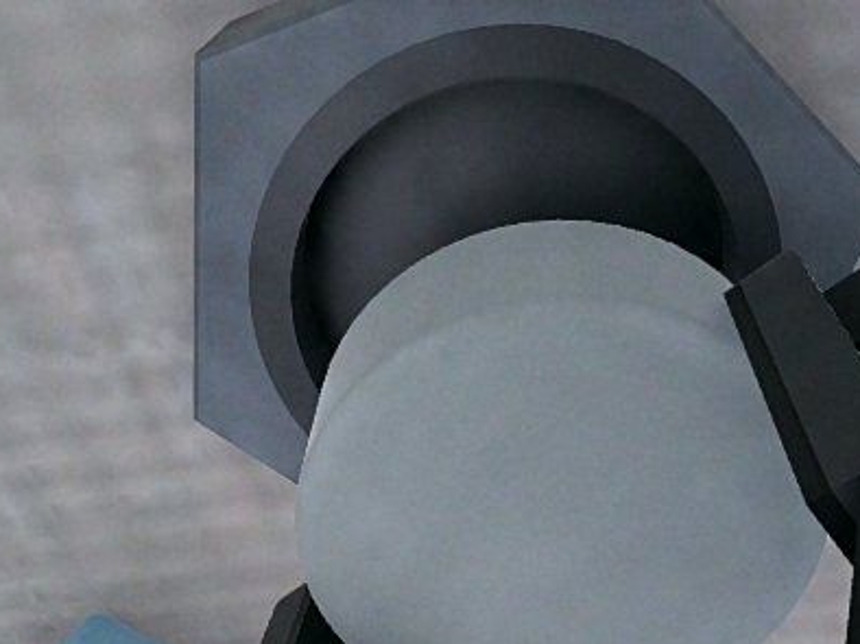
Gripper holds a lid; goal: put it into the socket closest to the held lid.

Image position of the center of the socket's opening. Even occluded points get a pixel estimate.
[516, 316]
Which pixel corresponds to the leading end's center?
[551, 444]
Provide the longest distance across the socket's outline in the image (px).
451 px
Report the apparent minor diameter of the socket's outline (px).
419 px
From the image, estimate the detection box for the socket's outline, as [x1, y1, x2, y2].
[290, 77, 741, 496]
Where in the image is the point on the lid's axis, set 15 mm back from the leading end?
[561, 529]
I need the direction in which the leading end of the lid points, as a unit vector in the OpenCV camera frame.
[-0.02, -0.62, 0.79]
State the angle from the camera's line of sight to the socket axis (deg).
25°
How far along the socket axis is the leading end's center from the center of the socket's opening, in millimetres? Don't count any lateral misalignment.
18 mm
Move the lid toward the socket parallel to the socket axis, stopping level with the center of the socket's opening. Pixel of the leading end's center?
[543, 365]
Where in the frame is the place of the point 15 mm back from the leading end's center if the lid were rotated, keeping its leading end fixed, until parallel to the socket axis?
[561, 528]
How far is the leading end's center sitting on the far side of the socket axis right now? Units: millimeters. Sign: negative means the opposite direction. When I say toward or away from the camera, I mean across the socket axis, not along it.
+7
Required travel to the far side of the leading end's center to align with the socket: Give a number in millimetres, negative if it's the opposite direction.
-7
